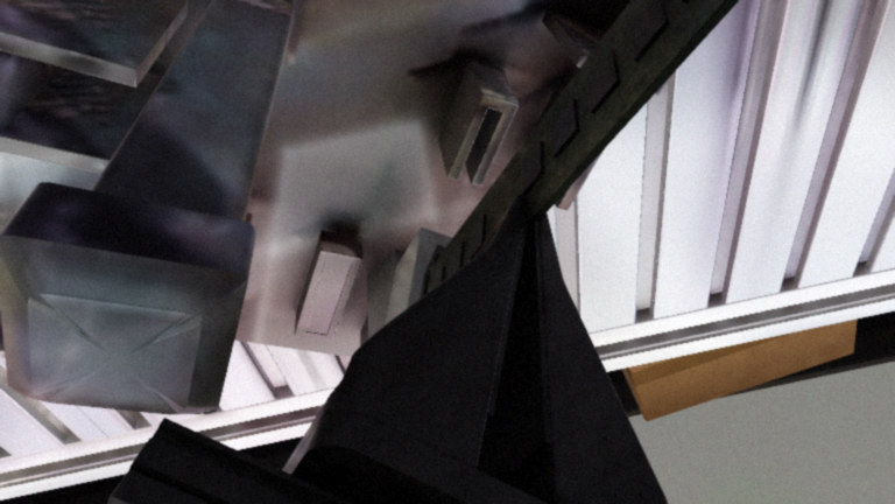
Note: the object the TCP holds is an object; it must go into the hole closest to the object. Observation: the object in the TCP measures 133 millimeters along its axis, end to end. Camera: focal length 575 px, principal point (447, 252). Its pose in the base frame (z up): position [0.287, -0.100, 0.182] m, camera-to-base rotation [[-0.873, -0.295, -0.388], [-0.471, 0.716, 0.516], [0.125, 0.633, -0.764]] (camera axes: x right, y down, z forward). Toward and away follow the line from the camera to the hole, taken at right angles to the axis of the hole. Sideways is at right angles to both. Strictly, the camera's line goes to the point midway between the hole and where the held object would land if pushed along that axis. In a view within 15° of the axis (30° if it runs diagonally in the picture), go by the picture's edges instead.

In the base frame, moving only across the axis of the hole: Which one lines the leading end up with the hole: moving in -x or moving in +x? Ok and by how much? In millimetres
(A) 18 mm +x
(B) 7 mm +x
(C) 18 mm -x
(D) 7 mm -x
D

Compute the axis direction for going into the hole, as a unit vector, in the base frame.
[-0.12, 0.94, -0.31]

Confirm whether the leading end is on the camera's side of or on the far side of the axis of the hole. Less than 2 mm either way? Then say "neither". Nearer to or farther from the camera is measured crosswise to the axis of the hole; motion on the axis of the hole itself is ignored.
Camera's side

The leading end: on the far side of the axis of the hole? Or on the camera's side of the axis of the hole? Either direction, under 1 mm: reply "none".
Camera's side

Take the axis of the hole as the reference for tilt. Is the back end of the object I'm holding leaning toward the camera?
No.

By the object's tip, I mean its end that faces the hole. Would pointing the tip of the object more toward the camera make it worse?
Yes

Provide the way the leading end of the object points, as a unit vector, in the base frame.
[-0.08, 0.96, -0.26]

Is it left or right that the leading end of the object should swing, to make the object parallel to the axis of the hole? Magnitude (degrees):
Right, 1°

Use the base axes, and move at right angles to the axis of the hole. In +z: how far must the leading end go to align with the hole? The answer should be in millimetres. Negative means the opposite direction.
-10
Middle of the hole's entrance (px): (435, 296)
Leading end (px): (427, 305)
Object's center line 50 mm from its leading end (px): (500, 215)
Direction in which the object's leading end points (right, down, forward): [-0.42, 0.55, 0.73]
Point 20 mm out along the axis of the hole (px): (457, 268)

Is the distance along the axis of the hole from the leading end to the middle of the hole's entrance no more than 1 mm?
No
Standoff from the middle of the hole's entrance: 11 mm
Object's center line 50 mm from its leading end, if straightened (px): (493, 221)
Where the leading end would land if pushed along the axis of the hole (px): (416, 318)
